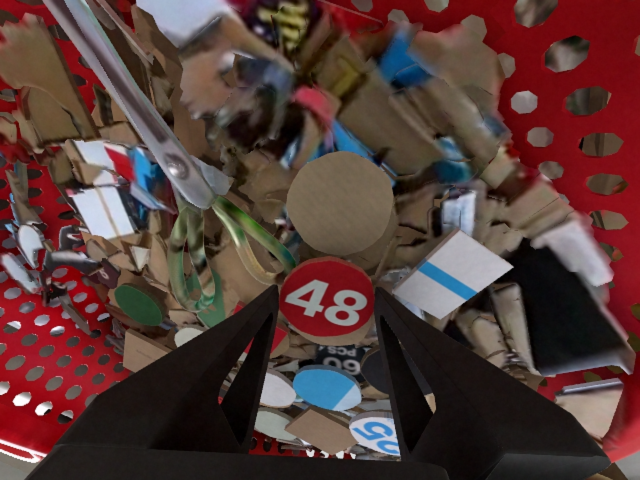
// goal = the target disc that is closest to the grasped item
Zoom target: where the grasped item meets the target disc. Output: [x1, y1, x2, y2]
[190, 160, 440, 410]
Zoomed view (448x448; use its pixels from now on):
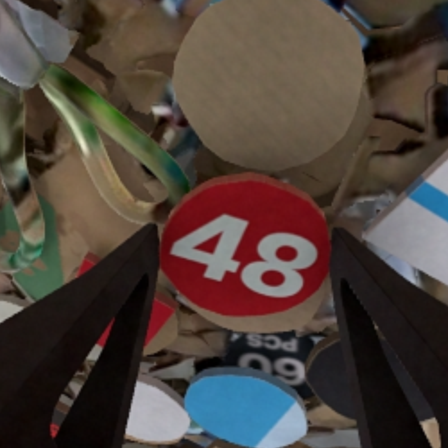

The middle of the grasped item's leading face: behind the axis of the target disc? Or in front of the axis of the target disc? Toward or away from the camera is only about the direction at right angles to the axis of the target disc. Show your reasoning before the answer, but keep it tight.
Leading end at (243, 247), target disc at (245, 278)
Gap along the axis ≈ 7.9 mm
Pushed straight on, it lands at (247, 231)
Its miss has a component of 45.8 px toward the viewer
Scale that way ≈ 2.08 px/mm
Offset = 45.8 / 2.08 = 22.0 mm
Final answer: in front

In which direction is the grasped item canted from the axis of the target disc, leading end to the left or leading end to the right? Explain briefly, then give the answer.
Leading end at (243, 247)
10 mm back along its center line: (243, 270)
If it were straight, that would be at (238, 270)
The difference has a component of 5.2 px to the right
At about 3.33 px/mm, that's 5.2 / 3.33 = 1.6 mm
Its rear end leans asin(1.6 / 10) = 9° that way, so its leading end points to the left
Final answer: left

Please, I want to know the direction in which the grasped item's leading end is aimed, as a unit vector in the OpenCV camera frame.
[0.03, -0.44, 0.90]

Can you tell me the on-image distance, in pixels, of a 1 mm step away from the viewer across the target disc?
1.9

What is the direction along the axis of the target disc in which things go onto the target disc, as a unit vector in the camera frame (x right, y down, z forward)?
[0.19, -0.44, 0.88]

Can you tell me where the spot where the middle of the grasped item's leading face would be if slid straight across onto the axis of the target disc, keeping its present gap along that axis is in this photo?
(242, 295)

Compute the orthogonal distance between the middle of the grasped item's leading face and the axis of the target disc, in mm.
22.3 mm
